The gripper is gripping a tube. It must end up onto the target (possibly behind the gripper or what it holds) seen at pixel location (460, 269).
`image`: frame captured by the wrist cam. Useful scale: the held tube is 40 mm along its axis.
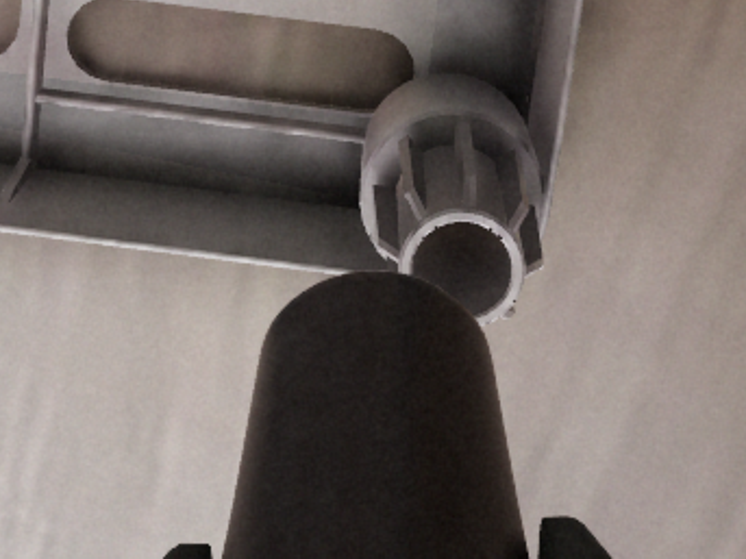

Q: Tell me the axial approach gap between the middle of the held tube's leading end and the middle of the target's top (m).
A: 0.019
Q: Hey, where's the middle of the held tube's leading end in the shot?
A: (375, 359)
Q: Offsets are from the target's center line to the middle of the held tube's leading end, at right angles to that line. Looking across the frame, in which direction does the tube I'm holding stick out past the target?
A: To the left.
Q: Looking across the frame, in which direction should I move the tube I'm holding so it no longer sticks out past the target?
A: To the right.
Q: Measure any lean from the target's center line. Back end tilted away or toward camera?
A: away
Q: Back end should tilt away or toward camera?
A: toward
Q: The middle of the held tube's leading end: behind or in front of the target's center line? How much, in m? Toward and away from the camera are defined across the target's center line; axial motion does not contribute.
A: 0.001 m behind
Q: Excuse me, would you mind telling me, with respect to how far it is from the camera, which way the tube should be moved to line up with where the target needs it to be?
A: Nearer the camera
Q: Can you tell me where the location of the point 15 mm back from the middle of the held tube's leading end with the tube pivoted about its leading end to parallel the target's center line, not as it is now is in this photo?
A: (374, 441)
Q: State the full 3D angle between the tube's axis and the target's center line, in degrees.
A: 12.8
